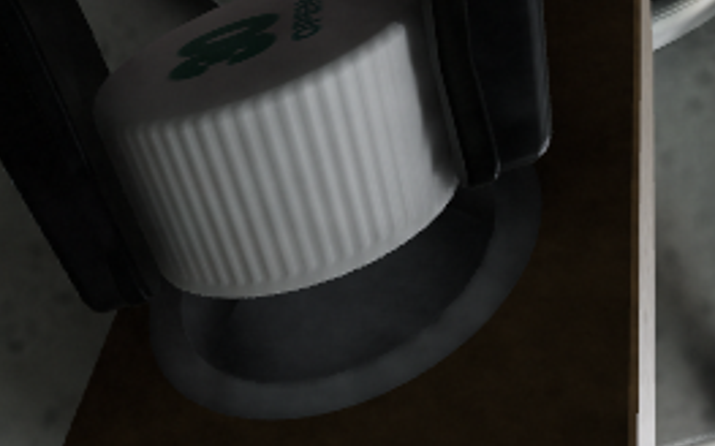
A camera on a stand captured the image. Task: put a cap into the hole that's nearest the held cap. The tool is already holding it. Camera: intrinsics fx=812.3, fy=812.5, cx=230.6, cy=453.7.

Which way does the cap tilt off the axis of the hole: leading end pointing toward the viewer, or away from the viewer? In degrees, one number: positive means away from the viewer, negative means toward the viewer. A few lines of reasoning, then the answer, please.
If it were straight, the cap would be seen about 55° from end-on
It's seen about 65° from end-on
Its tail end leans 65 - 55 = 10° away from the viewer, so its leading end points toward the viewer
=> -10
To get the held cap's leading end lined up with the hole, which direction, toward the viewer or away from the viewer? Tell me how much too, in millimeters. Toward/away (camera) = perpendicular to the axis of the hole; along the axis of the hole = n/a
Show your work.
Leading end at [301, 205], hole at [325, 250]
Gap along the axis ≈ 4.6 mm
Pushed straight in, it lands at [318, 239]
Its miss has a component of 12.5 px away from the viewer
Scale that way ≈ 6.31 px/mm
Offset = 12.5 / 6.31 = 2.0 mm
=> 2.0 mm toward
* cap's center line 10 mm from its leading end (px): [270, 104]
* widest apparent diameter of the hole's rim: 340 px
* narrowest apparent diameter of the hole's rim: 211 px
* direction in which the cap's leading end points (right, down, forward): [0.33, 0.70, 0.63]
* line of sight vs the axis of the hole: 51°
